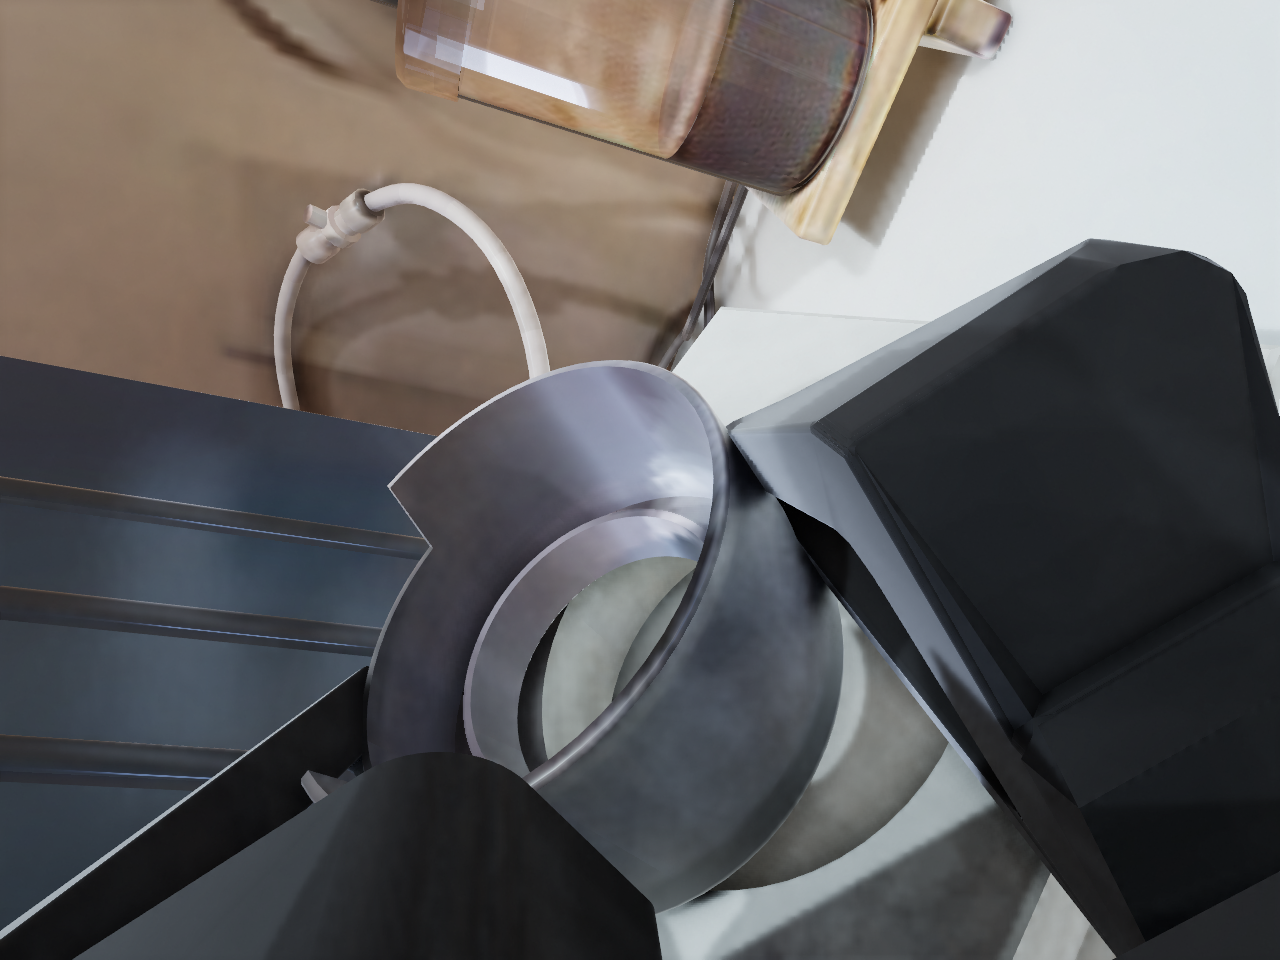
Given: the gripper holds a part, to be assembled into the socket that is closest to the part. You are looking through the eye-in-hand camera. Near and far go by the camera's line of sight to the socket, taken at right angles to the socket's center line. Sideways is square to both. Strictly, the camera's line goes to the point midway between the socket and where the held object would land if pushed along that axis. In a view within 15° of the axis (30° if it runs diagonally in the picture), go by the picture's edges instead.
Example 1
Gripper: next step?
Move the part 15 mm toward the top of the picture and 6 mm to the near side. Then guide it straight in.

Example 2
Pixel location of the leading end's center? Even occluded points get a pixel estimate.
[630, 674]

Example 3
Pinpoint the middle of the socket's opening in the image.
[730, 636]

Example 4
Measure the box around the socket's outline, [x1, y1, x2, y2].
[542, 456, 974, 888]

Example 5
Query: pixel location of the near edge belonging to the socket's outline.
[915, 794]

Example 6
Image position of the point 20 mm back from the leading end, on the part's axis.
[559, 615]

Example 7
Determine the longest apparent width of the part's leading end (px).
462

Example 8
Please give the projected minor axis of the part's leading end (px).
350

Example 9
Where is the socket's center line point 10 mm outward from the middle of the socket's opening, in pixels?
[702, 606]

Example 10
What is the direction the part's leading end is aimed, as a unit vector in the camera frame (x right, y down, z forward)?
[0.50, 0.59, 0.63]

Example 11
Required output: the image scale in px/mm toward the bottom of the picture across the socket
6.2

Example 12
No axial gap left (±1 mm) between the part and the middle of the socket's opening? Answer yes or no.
No

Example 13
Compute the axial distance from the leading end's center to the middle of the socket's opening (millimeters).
5

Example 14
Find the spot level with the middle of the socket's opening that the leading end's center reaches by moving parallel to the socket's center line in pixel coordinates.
[644, 686]

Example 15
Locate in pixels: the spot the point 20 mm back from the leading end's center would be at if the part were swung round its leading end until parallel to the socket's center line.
[560, 615]
